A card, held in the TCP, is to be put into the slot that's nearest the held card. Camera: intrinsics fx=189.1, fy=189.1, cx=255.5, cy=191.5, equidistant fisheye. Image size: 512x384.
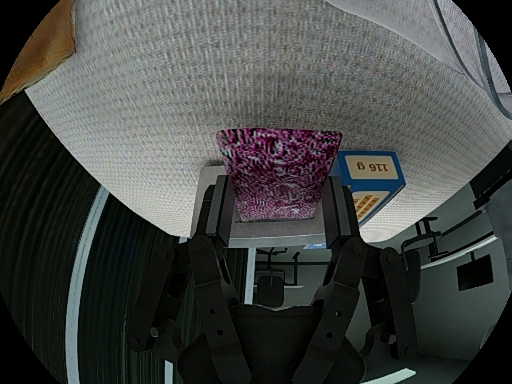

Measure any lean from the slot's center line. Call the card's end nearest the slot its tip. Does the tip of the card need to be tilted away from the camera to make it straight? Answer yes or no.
yes

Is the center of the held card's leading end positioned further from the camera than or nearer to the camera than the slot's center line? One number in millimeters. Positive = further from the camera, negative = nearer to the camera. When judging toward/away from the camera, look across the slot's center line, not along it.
-0.1

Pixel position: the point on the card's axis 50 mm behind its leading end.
(278, 181)

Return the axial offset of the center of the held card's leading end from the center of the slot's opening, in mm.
2.0 mm

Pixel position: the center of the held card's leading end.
(277, 219)

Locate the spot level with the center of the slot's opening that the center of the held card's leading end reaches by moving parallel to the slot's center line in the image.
(277, 219)

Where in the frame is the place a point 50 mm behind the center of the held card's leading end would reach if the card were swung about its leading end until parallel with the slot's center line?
(278, 185)

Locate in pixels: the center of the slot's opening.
(275, 219)

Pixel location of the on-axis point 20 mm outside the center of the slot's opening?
(275, 209)

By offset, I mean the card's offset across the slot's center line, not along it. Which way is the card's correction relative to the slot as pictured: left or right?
Left

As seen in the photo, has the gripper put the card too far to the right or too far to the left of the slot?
It has put it too far to the right.

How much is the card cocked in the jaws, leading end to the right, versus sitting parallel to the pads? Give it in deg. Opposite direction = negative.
0

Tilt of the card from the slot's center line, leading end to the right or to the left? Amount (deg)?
0°

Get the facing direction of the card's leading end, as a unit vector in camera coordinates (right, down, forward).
[0.08, 0.55, 0.83]
